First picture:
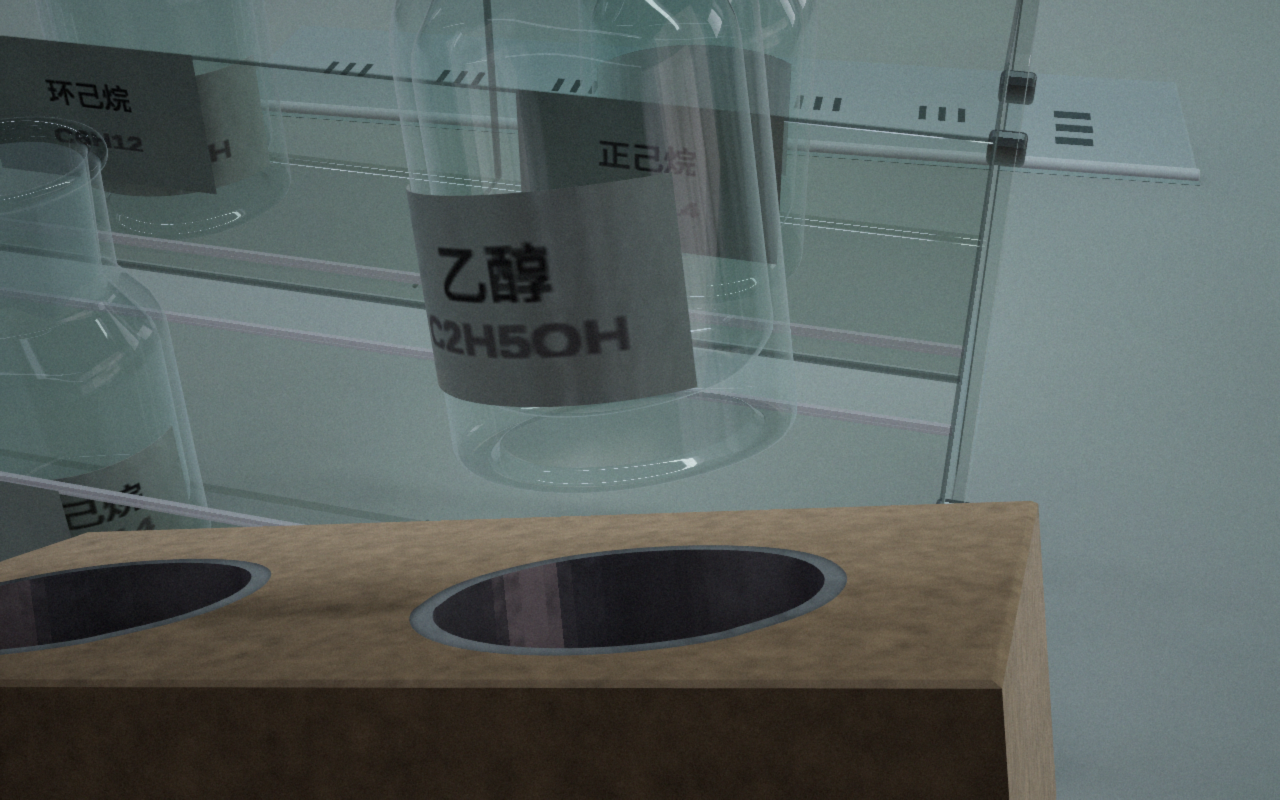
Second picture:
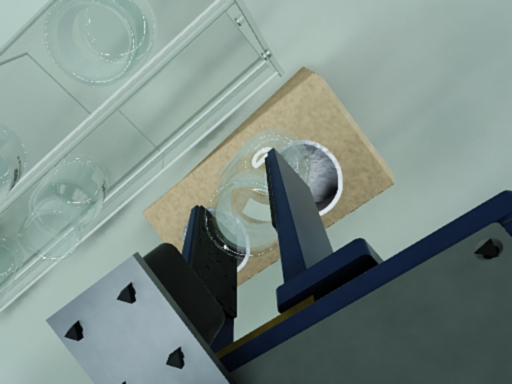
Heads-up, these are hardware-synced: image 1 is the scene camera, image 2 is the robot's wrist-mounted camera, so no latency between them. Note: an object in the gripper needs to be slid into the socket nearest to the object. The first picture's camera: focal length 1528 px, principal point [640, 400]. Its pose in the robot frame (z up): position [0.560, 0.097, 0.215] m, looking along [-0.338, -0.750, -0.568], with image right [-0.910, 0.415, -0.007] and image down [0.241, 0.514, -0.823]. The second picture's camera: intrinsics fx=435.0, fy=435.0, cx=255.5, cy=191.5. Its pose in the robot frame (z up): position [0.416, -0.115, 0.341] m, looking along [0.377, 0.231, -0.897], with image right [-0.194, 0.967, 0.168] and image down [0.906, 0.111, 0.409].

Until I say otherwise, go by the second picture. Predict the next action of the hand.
Tilt the object's rear end 6 degrees left and 7 degrees up in the image, pivoting on its leading end. Move the object 14.6 mm right and 11.4 mm down in the image. Then push it straight in.
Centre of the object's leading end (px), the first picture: [628, 438]
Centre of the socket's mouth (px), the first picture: [630, 592]
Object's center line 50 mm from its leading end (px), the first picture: [575, 34]
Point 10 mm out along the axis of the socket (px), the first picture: [622, 507]
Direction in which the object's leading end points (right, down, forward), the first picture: [0.12, 0.96, 0.26]
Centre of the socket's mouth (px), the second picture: [302, 180]
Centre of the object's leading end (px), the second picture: [274, 164]
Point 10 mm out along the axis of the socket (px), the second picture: [299, 182]
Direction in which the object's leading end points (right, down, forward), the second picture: [0.17, -0.32, 0.93]
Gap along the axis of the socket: 15.3 mm
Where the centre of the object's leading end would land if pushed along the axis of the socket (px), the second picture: [280, 161]
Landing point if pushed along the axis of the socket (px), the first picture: [638, 558]
